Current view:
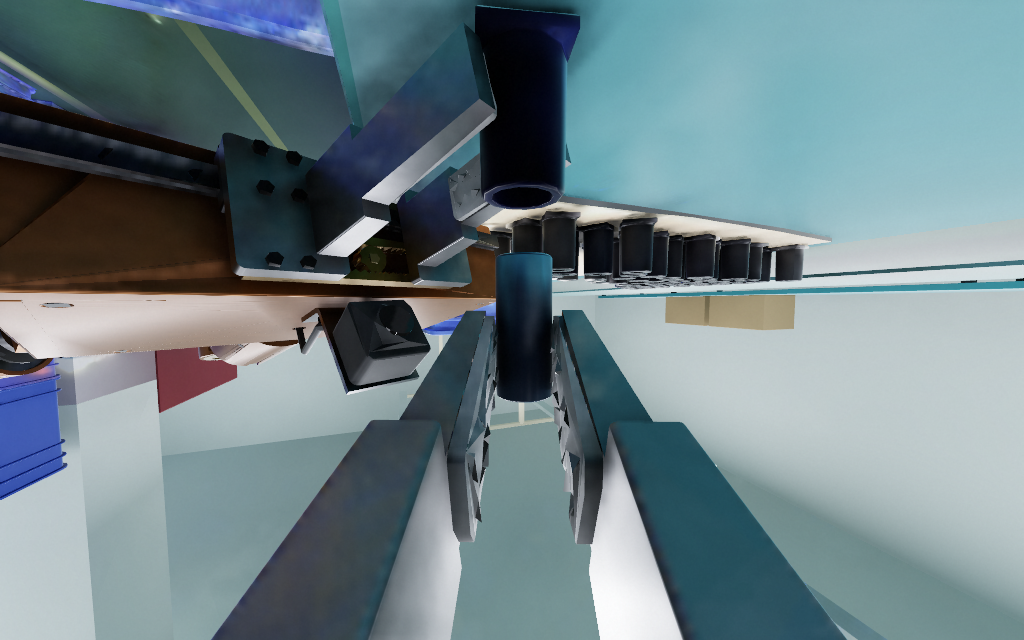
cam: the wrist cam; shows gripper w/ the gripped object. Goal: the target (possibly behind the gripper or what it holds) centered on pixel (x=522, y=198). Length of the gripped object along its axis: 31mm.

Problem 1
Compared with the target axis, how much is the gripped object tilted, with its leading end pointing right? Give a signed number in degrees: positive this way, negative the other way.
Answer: 0
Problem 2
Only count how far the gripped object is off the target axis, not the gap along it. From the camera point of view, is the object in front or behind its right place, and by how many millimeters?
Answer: In front, 3.5 mm
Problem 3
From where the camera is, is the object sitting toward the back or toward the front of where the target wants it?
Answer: front
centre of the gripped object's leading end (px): (523, 256)
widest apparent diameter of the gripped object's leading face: 57 px
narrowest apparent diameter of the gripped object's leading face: 9 px
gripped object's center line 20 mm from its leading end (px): (524, 346)
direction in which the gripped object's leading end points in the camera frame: [0.00, -1.00, -0.04]
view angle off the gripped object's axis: 81°
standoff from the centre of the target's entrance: 13.7 mm
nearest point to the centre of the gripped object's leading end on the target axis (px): (522, 258)
